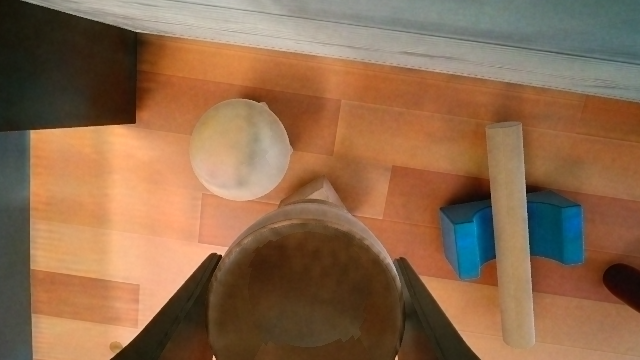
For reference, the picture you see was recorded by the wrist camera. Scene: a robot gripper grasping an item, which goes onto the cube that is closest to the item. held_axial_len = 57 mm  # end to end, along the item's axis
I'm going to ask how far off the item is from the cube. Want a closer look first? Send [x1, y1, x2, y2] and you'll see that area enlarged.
[110, 30, 440, 360]
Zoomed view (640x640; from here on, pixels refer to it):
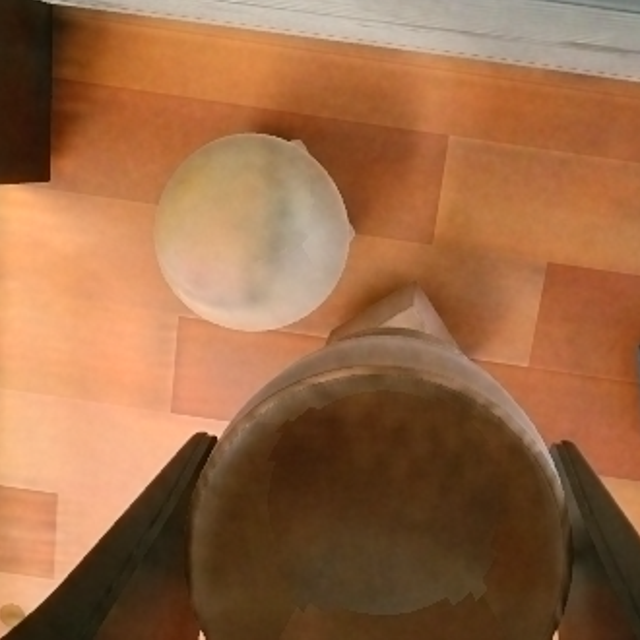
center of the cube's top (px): [395, 384]
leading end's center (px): [390, 432]
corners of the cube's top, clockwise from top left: [314, 363], [413, 305], [475, 405], [377, 459]
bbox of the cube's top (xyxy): [314, 305, 475, 459]
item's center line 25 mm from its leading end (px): [386, 473]
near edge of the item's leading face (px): [403, 327]
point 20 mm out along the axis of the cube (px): [391, 415]
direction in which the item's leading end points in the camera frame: [0.00, -0.09, 1.00]
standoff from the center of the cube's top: 41.9 mm
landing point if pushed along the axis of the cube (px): [399, 363]
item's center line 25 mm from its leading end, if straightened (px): [382, 494]
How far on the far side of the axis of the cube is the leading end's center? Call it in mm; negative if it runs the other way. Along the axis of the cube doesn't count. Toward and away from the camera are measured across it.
-5.4
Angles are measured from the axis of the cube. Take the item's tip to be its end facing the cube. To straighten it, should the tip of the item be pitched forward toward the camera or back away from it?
The tip should be pitched forward toward the camera.
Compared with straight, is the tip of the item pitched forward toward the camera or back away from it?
The tip is pitched back away from the camera.
